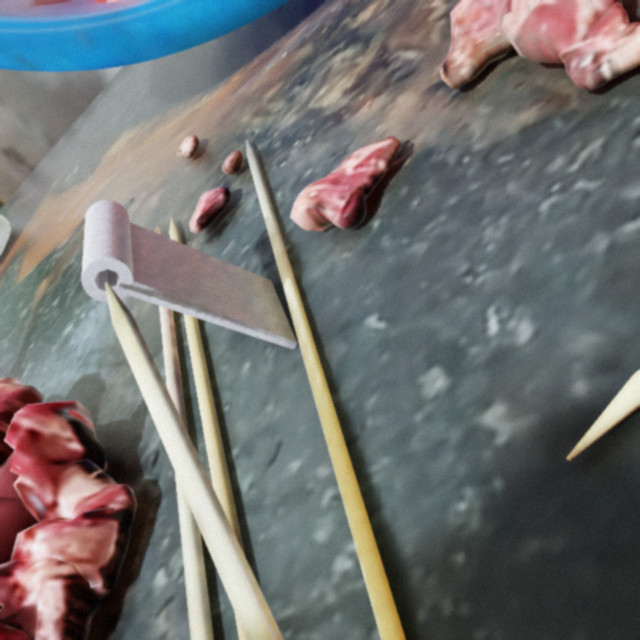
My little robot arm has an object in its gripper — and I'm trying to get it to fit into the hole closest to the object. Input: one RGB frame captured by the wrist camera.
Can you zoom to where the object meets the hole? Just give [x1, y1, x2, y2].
[30, 260, 160, 390]
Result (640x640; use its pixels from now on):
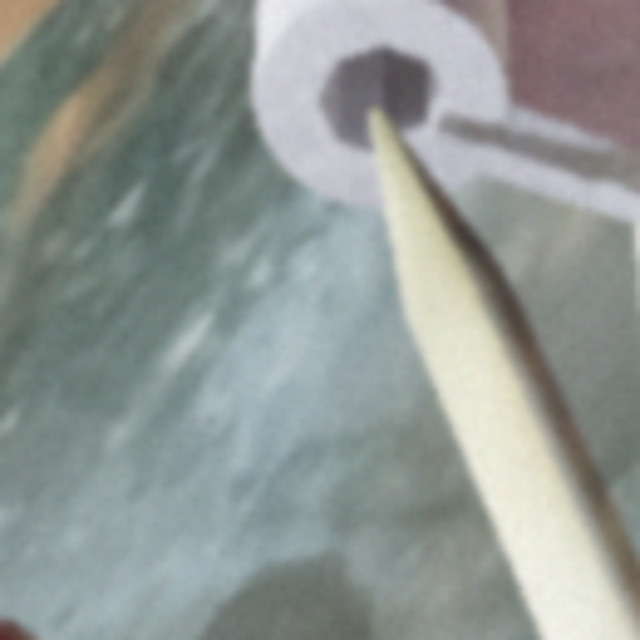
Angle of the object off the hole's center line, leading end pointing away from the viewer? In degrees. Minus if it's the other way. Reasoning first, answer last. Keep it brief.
Leading end at x=376, y=114
30 mm back along its center line: x=549, y=502
If it were straight, that would be at x=376, y=446
The difference has a component of 71.2 px away from the viewer
At about 20.82 px/mm, that's 71.2 / 20.82 = 3.4 mm
Its rear end leans asin(3.4 / 30) = 7° that way, so its leading end points toward the viewer
So: -7
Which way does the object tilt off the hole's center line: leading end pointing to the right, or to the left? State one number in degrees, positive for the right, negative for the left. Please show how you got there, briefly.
Leading end at x=376, y=114
30 mm back along its center line: x=549, y=502
If it were straight, that would be at x=376, y=446
The difference has a component of 174.3 px to the right
At about 25.31 px/mm, that's 174.3 / 25.31 = 6.9 mm
Its rear end leans asin(6.9 / 30) = 13° that way, so its leading end points to the left
So: -13
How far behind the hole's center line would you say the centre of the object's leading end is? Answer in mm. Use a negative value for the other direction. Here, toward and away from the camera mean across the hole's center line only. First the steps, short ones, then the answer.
Leading end at x=376, y=114, hole at x=383, y=101
Gap along the axis ≈ 1.2 mm
Pushed straight in, it lands at x=376, y=103
Its miss has a component of 1.3 px away from the viewer
Scale that way ≈ 18.95 px/mm
Offset = 1.3 / 18.95 = 0.1 mm
So: 0.1
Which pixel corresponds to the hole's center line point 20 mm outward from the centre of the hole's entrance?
x=383, y=308
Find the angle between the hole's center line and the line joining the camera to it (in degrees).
26°
